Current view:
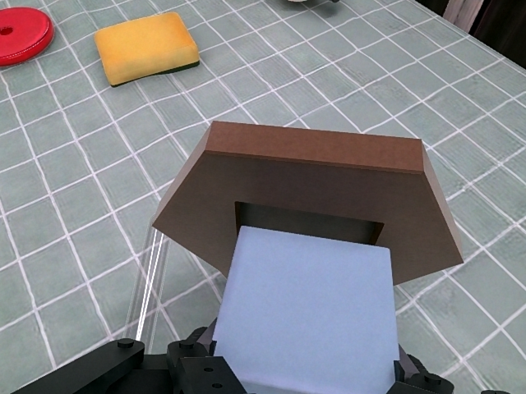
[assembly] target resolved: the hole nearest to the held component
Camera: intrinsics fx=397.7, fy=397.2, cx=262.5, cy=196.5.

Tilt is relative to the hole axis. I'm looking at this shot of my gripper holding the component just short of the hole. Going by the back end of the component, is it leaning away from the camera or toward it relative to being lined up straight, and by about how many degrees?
Toward the camera, 14°
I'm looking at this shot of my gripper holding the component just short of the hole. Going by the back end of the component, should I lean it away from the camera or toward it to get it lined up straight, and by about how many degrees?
Away from the camera, 14°
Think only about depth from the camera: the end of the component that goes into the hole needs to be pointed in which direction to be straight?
Toward the camera
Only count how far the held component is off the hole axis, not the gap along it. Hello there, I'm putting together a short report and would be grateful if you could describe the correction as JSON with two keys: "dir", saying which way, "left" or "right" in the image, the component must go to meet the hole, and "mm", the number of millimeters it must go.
{"dir": "left", "mm": 4.2}
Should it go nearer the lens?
Yes
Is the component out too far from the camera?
Yes
